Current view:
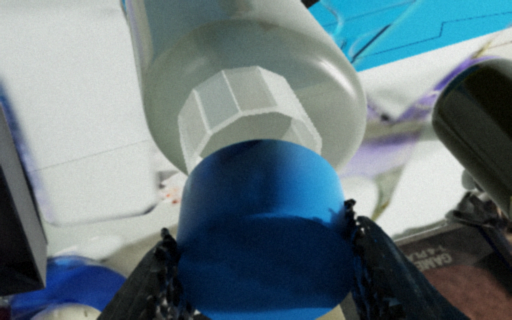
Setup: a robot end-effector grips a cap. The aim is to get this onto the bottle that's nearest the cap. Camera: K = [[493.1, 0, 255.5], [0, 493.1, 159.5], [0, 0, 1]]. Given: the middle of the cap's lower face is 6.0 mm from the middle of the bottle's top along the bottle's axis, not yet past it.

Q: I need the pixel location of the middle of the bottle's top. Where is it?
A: x=257, y=164
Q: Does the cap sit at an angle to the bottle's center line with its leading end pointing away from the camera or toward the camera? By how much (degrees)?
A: Away, 7 degrees
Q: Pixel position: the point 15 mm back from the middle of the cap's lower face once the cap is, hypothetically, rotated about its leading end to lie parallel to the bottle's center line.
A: x=281, y=253
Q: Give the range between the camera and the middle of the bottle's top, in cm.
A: 11.6 cm
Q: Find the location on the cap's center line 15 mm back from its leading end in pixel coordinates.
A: x=265, y=253
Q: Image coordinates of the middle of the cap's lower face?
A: x=262, y=204
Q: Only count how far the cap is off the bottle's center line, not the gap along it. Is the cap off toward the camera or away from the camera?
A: away from the camera
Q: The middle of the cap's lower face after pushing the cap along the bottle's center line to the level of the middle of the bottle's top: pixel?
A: x=256, y=187
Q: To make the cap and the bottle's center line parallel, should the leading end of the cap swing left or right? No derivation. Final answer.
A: Left
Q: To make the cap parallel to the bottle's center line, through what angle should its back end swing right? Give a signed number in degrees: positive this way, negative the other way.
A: 12
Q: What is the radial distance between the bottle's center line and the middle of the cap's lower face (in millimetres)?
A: 7.5 mm
